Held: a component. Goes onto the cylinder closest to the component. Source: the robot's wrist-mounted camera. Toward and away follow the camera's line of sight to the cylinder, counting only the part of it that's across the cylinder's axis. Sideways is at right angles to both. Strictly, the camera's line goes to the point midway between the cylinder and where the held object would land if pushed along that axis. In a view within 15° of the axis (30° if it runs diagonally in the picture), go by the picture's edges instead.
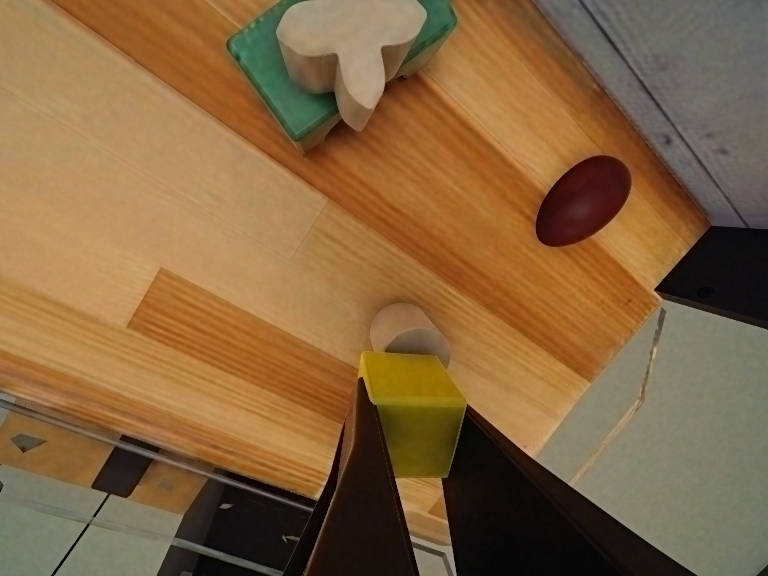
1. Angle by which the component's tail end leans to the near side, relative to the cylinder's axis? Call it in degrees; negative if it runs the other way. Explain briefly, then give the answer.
If it were straight, the component would be seen about 36° from end-on
It's seen about 35° from end-on
Its tail end leans 36 - 35 = 1° to the near side, so its leading end points to the far side
So: +1
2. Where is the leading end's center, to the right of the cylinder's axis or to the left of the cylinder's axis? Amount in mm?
left, 12.0 mm
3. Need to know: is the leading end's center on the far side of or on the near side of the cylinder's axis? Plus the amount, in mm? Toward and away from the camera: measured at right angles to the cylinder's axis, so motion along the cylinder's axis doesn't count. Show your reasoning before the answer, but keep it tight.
Leading end at (393, 386), cylinder at (416, 361)
Gap along the axis ≈ 2.2 mm
Pushed straight on, it lands at (392, 383)
Its miss has a component of 9.4 px to the far side
Scale that way ≈ 2.18 px/mm
Offset = 9.4 / 2.18 = 4.3 mm
So: far side, 4.3 mm
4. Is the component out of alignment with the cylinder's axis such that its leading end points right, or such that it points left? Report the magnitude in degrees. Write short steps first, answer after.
Leading end at (393, 386)
20 mm back along its center line: (405, 422)
If it were straight, that would be at (406, 422)
The difference has a component of 0.7 px left
At about 3.12 px/mm, that's 0.7 / 3.12 = 0.2 mm
Its tail end leans asin(0.2 / 20) = 1° that way, so its leading end points right
So: right, 1°
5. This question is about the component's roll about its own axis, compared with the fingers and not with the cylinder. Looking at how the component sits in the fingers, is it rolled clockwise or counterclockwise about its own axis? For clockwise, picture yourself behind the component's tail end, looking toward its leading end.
counterclockwise
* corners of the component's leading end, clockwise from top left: (361, 349), (436, 354), (422, 419), (351, 418)
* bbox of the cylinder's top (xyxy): [380, 327, 451, 393]
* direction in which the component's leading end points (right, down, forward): [-0.16, -0.26, 0.95]
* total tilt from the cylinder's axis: 1°
